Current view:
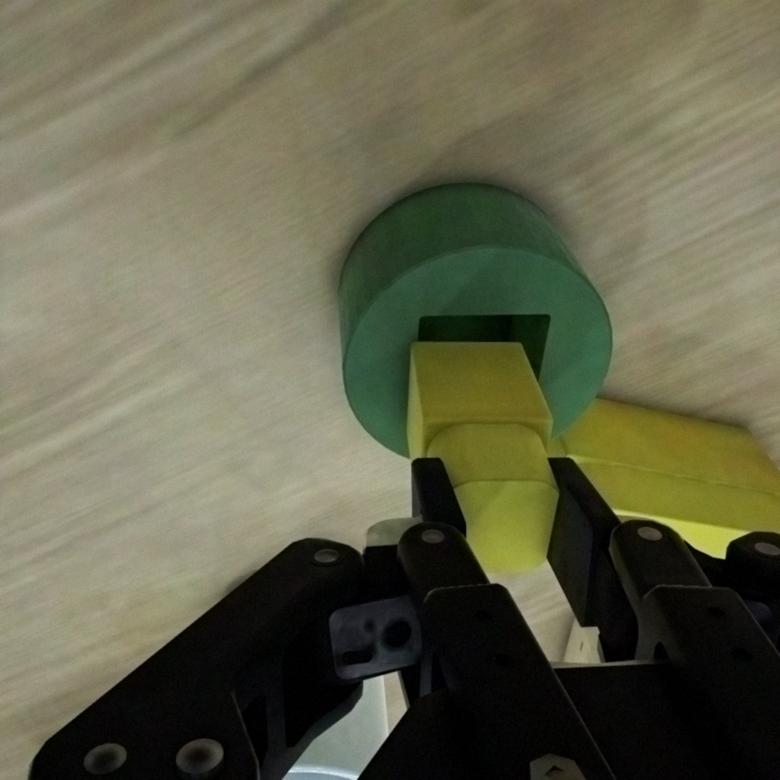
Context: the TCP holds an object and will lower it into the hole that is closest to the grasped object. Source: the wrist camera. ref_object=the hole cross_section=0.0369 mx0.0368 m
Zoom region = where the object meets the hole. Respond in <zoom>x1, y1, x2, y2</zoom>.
<zoom>250, 210, 630, 590</zoom>
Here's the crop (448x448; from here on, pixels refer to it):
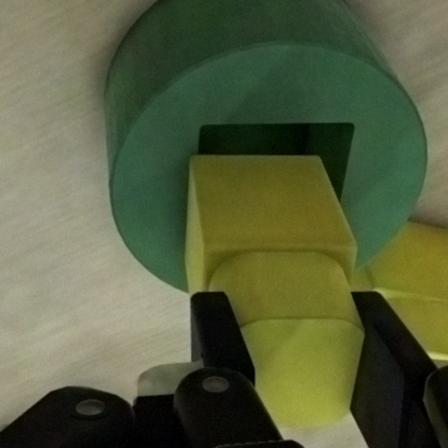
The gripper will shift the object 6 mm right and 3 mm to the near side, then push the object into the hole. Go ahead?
No. Tilt the object's back end 5.5° to the far side, pivoting on its leading end. Then make that move, and push it straight in.
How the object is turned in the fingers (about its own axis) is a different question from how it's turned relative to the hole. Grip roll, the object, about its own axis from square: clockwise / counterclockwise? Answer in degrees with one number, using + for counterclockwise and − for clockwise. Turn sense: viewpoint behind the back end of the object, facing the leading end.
0.0
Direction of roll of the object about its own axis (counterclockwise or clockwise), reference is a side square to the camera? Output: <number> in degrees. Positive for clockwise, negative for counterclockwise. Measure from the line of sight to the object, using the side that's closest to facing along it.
16.7
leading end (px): [250, 210]
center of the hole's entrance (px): [269, 188]
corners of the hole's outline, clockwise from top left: [199, 124], [355, 122], [331, 244], [191, 248]
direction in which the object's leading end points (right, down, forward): [-0.05, -0.53, 0.84]
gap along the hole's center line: 3 mm
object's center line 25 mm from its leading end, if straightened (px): [269, 278]
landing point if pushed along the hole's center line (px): [248, 203]
